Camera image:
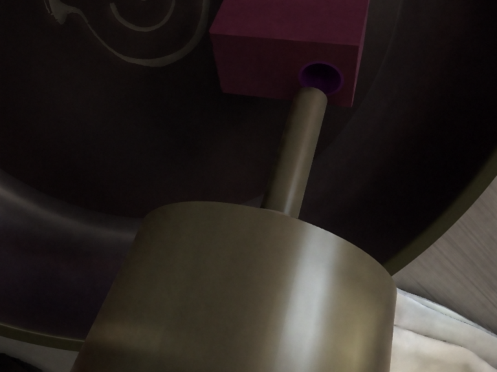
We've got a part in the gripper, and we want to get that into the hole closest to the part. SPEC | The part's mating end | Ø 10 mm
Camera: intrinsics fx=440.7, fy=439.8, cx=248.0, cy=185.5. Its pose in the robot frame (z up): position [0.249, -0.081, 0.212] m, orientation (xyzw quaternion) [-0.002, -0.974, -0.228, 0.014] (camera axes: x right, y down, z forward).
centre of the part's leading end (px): x=310, y=99
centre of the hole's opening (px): x=320, y=79
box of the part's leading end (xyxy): [294, 86, 327, 110]
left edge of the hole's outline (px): x=301, y=74
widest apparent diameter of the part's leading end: 33 px
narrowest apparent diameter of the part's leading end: 23 px
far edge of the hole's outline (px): x=317, y=93
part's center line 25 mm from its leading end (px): x=292, y=165
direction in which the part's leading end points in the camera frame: [0.27, -0.82, 0.50]
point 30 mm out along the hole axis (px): x=300, y=159
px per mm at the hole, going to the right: 3.4
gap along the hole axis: 3.0 mm
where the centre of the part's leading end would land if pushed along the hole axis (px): x=312, y=92
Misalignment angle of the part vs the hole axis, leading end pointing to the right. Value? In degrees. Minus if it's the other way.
1
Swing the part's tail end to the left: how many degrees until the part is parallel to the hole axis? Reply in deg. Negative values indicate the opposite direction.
-1
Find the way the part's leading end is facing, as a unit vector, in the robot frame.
[-0.29, -0.51, -0.81]
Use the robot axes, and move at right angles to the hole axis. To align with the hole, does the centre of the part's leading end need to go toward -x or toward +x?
-x
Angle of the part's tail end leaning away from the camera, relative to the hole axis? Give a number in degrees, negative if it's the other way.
1
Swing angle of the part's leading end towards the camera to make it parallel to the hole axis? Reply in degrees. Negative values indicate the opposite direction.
-1
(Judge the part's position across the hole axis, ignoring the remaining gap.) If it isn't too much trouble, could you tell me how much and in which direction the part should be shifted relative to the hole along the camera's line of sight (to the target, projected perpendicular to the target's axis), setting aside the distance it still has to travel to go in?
5.9 mm toward the camera
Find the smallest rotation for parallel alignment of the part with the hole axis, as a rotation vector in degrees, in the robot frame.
[1, -1, 0]
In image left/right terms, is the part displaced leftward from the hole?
Yes
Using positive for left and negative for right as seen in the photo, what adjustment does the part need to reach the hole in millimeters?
-1.4 mm
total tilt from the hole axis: 1°
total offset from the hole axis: 6.0 mm
